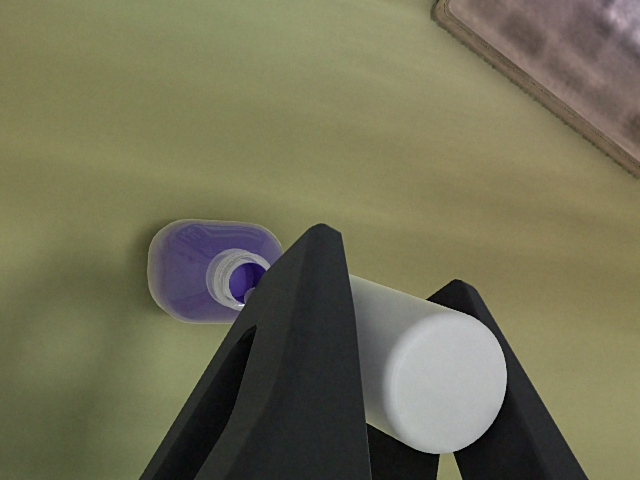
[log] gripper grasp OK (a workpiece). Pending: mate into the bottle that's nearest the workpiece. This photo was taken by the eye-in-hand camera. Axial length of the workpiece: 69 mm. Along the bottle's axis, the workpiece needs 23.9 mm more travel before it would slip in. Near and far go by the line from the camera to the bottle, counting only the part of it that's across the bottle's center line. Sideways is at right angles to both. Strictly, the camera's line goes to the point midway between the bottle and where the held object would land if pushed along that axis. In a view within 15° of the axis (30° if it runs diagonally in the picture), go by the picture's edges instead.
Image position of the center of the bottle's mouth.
(250,283)

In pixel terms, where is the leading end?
(252,297)

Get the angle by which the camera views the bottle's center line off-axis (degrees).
17.2°

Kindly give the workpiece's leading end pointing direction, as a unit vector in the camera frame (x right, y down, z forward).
[-0.36, -0.05, 0.93]

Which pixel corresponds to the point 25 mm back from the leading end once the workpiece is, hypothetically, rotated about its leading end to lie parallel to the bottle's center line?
(298,317)

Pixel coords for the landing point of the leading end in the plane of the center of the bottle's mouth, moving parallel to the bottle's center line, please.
(220,283)

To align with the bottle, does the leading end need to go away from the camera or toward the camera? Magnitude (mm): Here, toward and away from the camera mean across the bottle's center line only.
away, 6.0 mm

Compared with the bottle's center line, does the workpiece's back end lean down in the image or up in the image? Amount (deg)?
0.0°

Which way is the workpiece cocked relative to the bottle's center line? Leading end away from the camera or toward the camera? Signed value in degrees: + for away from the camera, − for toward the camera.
0.0
